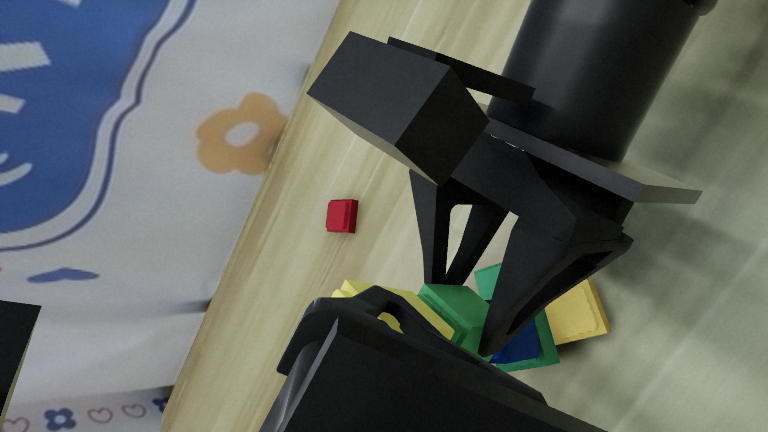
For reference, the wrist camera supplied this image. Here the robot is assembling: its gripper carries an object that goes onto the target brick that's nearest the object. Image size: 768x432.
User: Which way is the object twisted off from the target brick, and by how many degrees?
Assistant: Counterclockwise, 6°
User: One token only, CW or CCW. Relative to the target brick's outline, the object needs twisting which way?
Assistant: CW
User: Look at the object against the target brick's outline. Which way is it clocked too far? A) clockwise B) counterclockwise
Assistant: B
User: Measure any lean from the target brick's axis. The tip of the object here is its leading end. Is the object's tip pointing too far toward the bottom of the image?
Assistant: Yes
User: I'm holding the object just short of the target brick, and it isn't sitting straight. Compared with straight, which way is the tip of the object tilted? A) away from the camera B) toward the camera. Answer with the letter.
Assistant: B
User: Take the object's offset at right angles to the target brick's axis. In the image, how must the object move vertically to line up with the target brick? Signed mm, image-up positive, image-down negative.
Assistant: +3.4 mm
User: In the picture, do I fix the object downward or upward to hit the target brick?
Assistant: Fix it upward in the picture.
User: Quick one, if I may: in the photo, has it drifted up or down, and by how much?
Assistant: Down, 3.4 mm
